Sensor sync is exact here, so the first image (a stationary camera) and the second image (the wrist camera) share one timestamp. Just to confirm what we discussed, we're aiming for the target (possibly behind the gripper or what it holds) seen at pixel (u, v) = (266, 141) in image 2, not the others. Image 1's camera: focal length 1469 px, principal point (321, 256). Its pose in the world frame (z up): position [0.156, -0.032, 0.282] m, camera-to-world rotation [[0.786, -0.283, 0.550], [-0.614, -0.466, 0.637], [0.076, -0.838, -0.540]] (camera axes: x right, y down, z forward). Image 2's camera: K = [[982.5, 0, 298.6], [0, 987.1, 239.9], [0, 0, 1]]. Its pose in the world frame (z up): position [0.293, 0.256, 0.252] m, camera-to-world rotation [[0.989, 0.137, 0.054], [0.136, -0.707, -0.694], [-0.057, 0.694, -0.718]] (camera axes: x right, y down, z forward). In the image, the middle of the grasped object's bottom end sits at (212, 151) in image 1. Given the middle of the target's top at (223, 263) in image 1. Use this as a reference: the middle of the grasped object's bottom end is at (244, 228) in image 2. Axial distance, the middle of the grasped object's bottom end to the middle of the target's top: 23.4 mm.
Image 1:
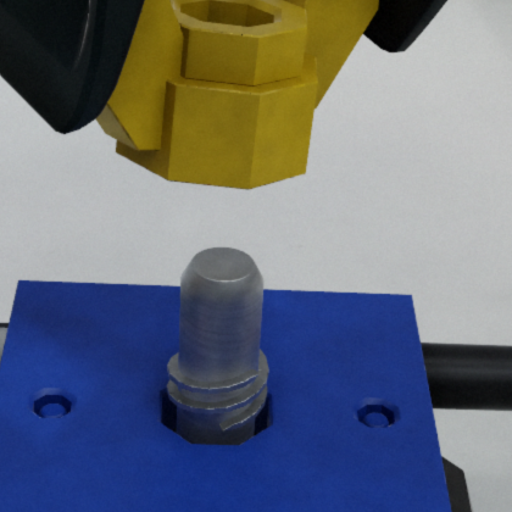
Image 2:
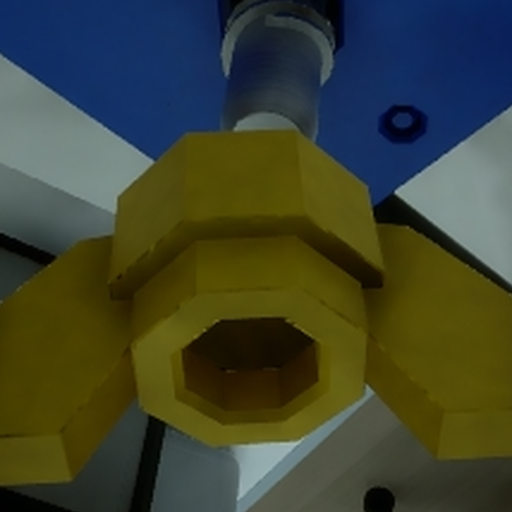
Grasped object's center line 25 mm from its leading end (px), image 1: (226, 19)
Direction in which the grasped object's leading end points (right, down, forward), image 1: [-0.13, 0.90, 0.43]
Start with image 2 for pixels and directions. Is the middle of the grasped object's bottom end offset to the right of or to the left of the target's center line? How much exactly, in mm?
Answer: Left, 1.5 mm
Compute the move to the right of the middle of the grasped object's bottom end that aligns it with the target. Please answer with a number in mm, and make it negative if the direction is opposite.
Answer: 1.5
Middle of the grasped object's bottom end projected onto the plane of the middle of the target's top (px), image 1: (208, 258)
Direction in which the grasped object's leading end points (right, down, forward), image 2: [-0.07, -0.66, 0.75]
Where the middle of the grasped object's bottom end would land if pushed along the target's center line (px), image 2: (259, 126)
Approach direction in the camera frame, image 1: [-0.08, 0.84, 0.54]
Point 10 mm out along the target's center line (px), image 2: (261, 182)
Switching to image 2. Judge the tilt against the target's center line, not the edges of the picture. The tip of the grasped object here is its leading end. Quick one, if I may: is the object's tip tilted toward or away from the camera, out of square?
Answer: Away
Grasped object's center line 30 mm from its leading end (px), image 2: (252, 392)
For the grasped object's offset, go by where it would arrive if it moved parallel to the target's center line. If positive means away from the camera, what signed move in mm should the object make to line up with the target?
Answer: +2.9 mm
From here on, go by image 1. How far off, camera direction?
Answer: 1.4 mm too far from the camera.
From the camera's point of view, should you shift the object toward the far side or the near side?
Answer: The near side
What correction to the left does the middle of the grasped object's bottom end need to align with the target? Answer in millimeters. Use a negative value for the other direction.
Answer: -2.9
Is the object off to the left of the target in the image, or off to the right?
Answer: It's off to the left.
